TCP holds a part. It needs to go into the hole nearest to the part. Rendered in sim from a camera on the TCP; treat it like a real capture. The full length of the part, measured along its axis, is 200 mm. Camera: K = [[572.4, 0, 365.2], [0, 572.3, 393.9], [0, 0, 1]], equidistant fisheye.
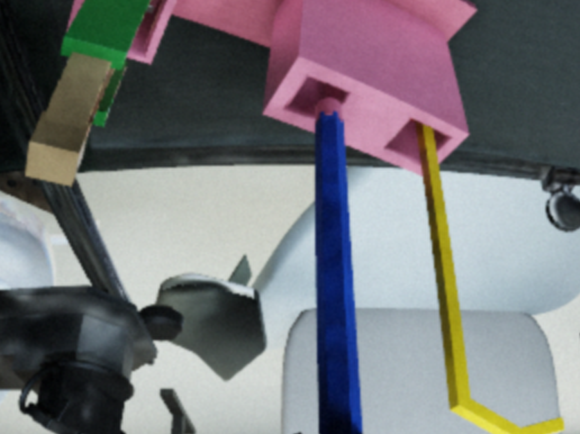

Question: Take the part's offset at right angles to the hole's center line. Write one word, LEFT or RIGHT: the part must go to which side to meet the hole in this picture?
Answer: LEFT
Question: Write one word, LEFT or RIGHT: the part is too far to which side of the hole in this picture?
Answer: RIGHT
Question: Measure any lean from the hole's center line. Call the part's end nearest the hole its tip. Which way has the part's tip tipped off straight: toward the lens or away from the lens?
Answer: Away from the lens, by 5.4°.
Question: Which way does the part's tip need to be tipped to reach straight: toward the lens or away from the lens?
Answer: Toward the lens, by 5.4°.
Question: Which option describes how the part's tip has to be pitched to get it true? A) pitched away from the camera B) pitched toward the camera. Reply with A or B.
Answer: B
